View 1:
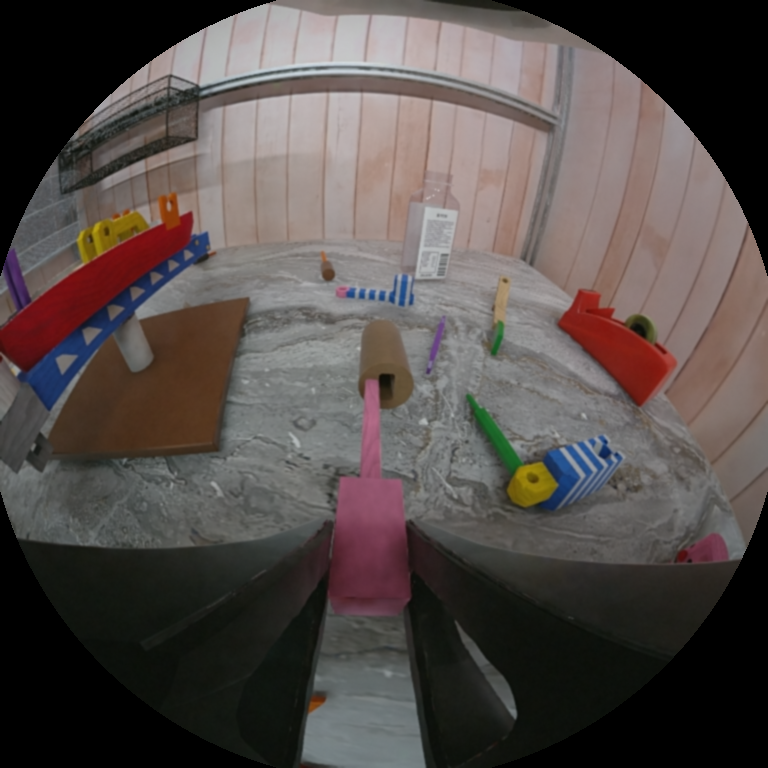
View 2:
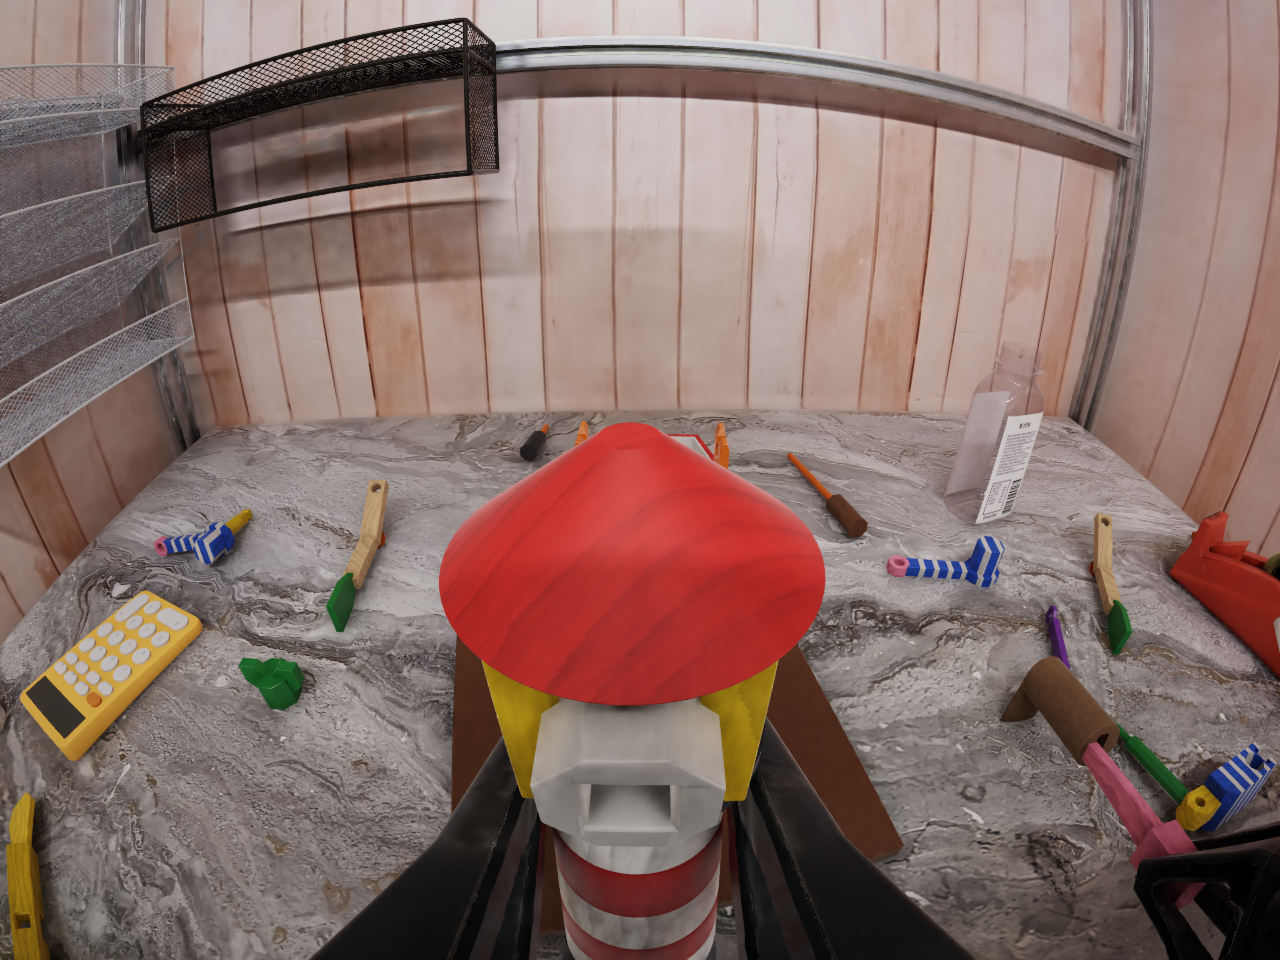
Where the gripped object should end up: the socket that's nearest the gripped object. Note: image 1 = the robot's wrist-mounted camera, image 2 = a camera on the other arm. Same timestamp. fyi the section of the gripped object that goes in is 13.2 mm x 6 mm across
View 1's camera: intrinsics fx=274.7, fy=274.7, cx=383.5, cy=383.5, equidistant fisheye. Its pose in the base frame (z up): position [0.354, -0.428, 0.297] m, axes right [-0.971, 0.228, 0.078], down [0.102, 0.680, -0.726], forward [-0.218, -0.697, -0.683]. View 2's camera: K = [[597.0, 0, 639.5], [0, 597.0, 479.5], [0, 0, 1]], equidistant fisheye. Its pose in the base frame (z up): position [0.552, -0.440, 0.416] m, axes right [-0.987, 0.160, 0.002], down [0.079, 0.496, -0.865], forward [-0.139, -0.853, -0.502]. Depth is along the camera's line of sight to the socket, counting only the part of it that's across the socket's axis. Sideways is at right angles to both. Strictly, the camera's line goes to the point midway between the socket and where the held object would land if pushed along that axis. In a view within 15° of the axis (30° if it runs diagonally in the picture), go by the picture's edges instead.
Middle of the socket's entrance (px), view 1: [386, 387]
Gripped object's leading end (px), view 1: [371, 388]
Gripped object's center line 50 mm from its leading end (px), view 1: [369, 472]
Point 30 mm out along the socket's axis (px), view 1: [390, 430]
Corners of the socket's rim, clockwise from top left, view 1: [379, 373], [395, 373], [393, 400], [377, 400]
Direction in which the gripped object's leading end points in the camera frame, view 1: [-0.02, -0.51, 0.86]
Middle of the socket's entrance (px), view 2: [1098, 746]
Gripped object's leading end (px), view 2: [1088, 749]
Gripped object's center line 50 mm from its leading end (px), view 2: [1141, 823]
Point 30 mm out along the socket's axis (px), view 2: [1130, 788]
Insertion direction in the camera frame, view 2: [0.03, -0.31, 0.95]
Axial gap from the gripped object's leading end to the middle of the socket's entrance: 0.3 mm
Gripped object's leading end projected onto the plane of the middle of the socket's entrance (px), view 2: [1088, 749]
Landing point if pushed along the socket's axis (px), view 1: [371, 387]

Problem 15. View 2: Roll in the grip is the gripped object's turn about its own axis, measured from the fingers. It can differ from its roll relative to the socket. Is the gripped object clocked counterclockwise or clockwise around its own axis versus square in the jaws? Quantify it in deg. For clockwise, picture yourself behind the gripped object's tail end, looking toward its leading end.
0°

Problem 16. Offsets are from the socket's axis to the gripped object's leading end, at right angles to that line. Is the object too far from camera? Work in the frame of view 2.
No

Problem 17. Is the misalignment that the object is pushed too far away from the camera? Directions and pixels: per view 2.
No

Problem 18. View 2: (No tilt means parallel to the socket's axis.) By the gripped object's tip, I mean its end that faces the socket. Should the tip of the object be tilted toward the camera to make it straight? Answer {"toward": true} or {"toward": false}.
{"toward": true}

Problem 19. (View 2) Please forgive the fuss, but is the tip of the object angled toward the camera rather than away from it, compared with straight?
No

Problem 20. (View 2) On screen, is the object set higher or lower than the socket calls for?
lower

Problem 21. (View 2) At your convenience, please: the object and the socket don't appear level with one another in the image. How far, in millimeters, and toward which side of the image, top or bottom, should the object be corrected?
Toward the top, 4.7 mm

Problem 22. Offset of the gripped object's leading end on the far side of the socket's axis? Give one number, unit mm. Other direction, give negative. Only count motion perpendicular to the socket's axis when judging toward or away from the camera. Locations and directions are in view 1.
-0.3

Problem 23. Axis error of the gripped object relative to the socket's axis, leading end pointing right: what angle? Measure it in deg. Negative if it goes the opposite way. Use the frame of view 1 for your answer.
1

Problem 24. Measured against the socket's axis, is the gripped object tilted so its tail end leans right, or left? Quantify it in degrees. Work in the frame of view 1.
Left, 1°
